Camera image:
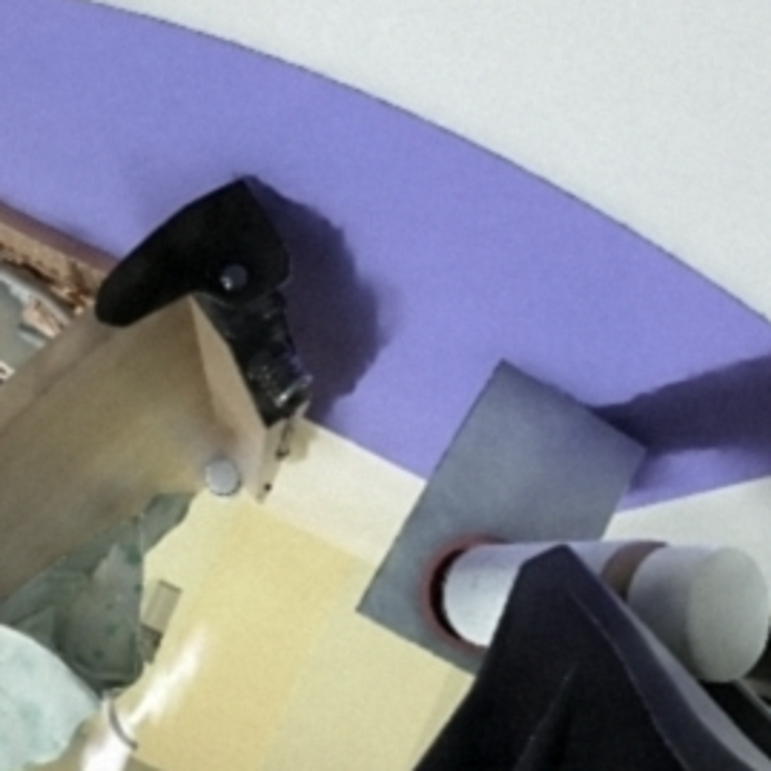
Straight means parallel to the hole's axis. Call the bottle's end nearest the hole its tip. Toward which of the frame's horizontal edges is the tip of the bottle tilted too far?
Toward the top edge
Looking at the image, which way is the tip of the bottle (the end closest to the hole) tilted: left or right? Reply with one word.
left
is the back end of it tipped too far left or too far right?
right
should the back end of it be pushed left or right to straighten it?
left
